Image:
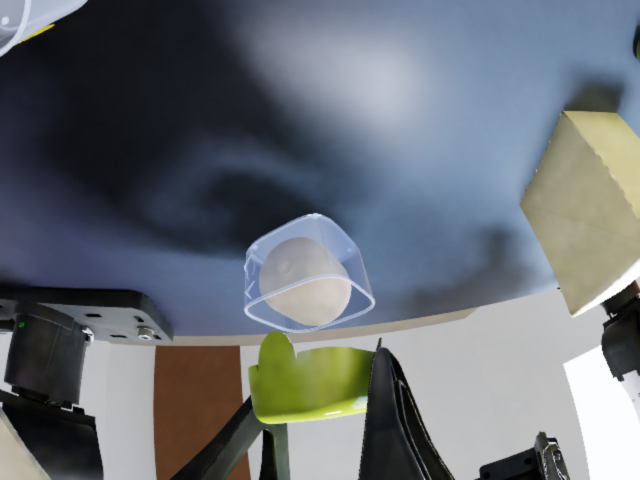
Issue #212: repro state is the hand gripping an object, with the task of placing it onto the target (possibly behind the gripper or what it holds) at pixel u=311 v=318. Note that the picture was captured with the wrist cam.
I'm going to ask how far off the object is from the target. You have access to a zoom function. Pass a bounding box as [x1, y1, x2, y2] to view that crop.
[220, 270, 390, 440]
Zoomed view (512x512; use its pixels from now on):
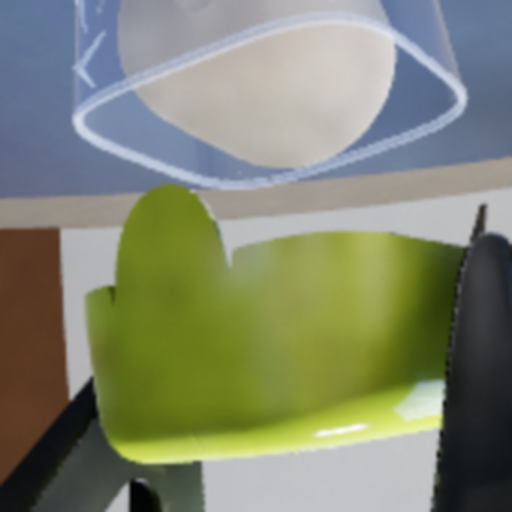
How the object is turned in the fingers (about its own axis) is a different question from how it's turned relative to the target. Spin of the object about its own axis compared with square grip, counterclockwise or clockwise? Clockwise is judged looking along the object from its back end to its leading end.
Counterclockwise
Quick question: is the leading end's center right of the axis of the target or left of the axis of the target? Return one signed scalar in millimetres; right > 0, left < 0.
-0.2
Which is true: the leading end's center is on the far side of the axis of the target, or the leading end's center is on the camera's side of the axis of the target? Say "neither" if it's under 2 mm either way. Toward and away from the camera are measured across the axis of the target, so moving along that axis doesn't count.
neither
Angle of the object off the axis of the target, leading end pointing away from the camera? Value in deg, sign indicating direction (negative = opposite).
-1
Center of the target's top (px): (276, 146)
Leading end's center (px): (284, 215)
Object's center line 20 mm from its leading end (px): (306, 365)
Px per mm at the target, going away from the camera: 2.6
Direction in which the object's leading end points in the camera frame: [-0.14, -0.81, 0.58]
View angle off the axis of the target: 69°
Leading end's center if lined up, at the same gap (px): (285, 215)
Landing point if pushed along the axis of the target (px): (274, 146)
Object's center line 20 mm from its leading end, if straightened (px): (306, 364)
